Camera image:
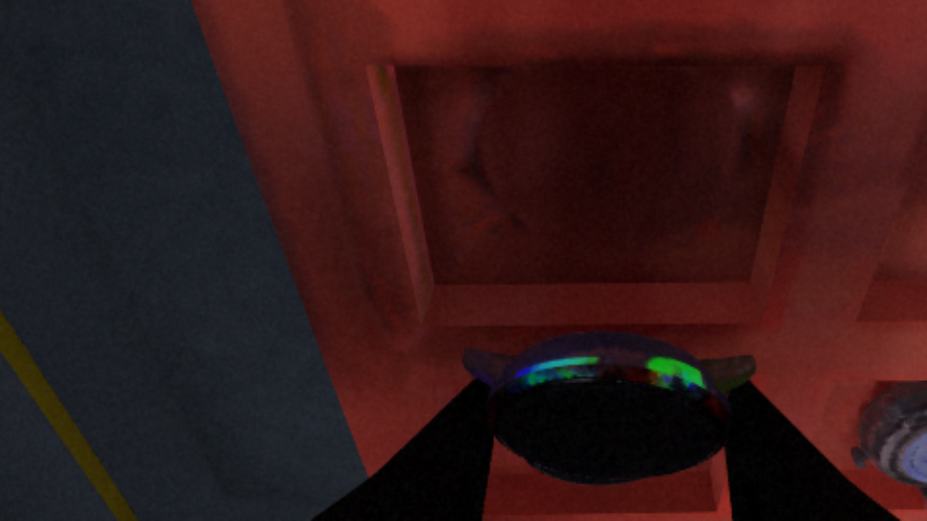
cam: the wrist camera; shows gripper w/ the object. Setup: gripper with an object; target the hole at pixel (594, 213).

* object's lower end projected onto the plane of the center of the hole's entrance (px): (608,332)
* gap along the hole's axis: 11 mm
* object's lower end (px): (609,377)
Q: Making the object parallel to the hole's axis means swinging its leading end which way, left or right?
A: left
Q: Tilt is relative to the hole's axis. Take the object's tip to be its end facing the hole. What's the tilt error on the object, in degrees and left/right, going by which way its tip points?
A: 4° right
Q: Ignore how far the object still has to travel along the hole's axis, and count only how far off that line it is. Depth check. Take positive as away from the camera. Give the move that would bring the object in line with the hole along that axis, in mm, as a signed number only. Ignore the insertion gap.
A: -30
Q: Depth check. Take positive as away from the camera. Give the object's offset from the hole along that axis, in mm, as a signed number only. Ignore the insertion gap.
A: +30
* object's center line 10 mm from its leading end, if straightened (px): (611,426)
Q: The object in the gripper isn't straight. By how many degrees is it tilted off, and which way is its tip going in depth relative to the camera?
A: 9°, tip toward the camera
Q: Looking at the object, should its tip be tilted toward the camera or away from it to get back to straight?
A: away
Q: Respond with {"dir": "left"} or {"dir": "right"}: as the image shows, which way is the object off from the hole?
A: {"dir": "right"}
